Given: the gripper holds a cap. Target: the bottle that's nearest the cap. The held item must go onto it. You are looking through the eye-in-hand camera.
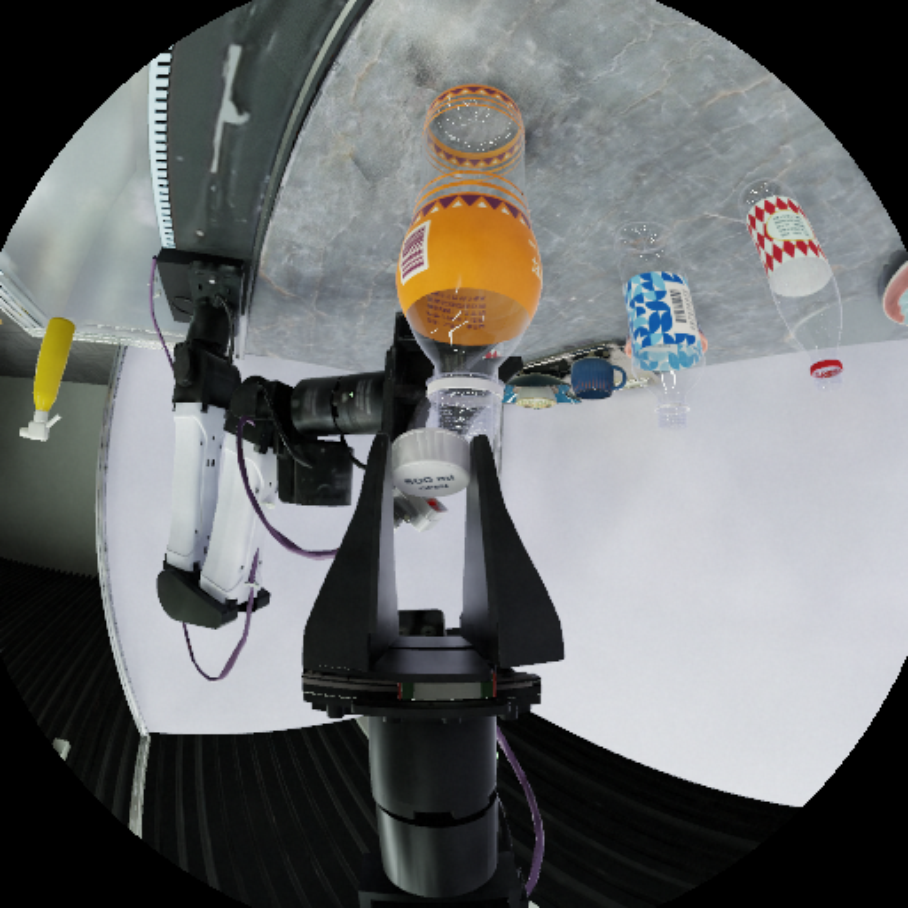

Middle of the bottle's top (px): (464, 433)
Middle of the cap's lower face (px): (431, 450)
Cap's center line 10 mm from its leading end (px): (430, 473)
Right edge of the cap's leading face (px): (470, 450)
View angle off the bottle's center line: 81°
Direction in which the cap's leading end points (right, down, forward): [-0.02, -0.86, 0.52]
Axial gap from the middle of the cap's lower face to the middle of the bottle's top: 7 mm
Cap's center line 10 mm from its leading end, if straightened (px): (429, 476)
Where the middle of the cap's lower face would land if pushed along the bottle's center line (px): (432, 432)
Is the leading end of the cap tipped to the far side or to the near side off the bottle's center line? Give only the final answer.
Far side
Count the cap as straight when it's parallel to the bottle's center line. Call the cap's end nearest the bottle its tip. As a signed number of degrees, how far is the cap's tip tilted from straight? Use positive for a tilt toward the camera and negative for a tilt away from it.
-26°
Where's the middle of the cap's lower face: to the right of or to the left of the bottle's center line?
Left
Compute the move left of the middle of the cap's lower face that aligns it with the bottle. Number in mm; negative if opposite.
-12
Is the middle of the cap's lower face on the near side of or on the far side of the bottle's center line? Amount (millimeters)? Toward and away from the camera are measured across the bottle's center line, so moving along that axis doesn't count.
Hard to tell from this view: probably between 2 mm to the near side and 16 mm to the far side. A closer look or another angle would help.
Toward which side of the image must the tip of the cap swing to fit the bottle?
Right
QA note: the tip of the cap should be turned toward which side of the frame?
Right
